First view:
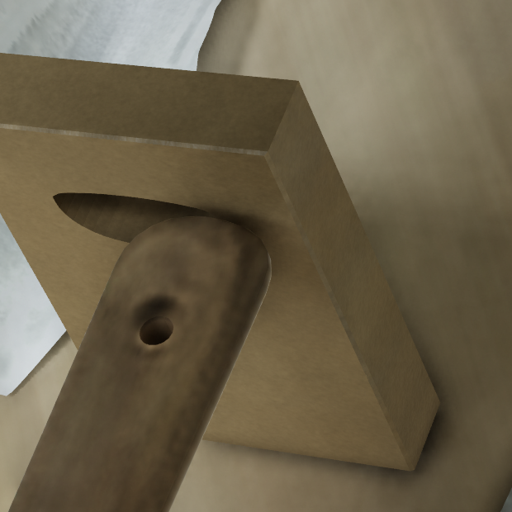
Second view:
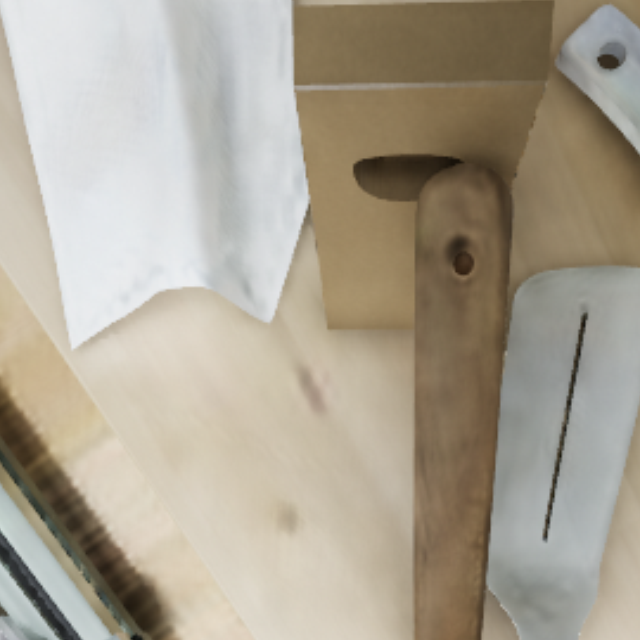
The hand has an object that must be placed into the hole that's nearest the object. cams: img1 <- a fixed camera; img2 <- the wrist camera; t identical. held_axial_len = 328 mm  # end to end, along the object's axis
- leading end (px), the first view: [216, 234]
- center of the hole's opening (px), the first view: [141, 221]
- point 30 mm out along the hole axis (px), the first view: [77, 362]
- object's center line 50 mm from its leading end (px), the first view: [109, 476]
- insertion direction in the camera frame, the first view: [0.36, -0.79, 0.51]
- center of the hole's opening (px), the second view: [407, 179]
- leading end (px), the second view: [463, 180]
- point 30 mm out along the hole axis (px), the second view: [404, 297]
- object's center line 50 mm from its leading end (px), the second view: [456, 373]
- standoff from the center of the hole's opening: 2.2 mm
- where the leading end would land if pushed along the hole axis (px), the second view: [464, 171]
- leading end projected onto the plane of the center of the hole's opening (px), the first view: [220, 224]

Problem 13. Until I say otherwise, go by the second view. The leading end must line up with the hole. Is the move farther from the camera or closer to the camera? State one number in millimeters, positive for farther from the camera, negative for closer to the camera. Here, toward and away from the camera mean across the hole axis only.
0.4

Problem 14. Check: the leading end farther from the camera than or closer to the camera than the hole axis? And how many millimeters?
closer, 0.4 mm

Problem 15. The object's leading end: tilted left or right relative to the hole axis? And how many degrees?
0°

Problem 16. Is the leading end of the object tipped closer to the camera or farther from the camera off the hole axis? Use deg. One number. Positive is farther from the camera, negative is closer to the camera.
1

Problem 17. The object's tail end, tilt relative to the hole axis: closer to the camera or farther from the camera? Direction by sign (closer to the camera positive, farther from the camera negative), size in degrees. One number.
1
